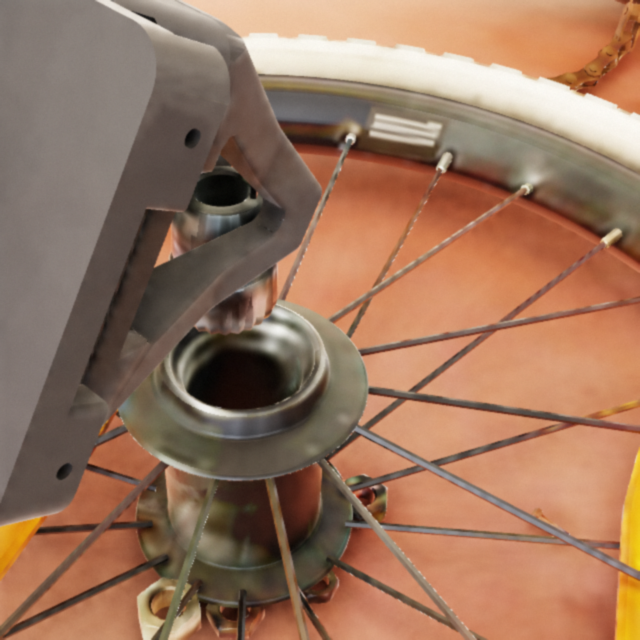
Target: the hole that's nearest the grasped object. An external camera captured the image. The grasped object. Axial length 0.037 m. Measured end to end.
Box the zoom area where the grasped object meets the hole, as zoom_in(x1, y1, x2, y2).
zoom_in(100, 100, 460, 460)
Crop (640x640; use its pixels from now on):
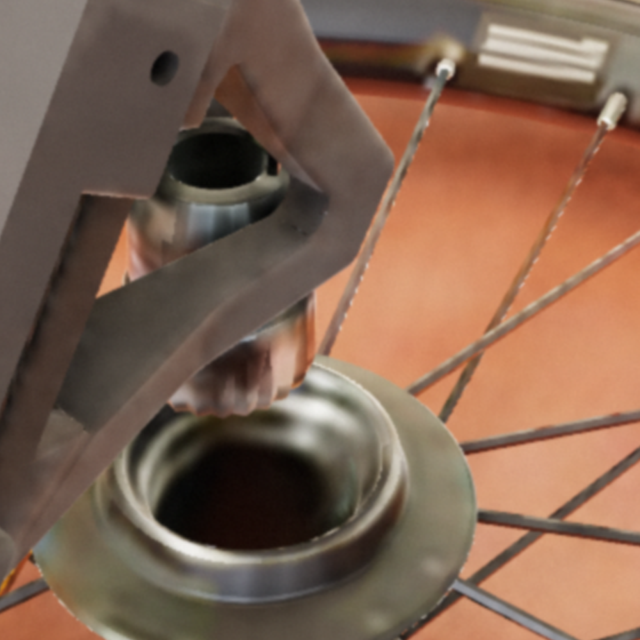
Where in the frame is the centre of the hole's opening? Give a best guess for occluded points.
(252,449)
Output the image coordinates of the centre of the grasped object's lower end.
(220,361)
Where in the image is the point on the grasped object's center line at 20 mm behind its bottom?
(217,233)
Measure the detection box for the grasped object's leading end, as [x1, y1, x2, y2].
[128, 302, 312, 424]
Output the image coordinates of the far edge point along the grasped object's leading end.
(219,302)
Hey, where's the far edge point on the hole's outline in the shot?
(250,359)
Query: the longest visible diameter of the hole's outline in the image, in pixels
265
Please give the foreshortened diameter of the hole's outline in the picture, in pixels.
187
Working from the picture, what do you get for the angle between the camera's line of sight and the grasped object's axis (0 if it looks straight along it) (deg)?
48.7
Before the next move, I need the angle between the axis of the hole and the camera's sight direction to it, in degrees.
45.1
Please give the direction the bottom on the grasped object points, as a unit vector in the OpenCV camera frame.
[-0.04, 0.74, 0.67]
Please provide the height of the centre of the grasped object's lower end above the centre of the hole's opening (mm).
14.3
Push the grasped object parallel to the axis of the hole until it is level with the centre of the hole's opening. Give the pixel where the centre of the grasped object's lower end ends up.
(223,442)
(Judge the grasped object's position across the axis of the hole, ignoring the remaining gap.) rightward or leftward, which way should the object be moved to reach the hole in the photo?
rightward
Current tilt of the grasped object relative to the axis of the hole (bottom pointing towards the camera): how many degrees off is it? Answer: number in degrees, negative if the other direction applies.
1.0
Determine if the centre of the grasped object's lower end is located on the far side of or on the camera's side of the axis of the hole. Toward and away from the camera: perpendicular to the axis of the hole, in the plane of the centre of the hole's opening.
Far side
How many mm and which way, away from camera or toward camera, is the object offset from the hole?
1.3 mm away from the camera.
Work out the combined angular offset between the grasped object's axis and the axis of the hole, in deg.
1.0
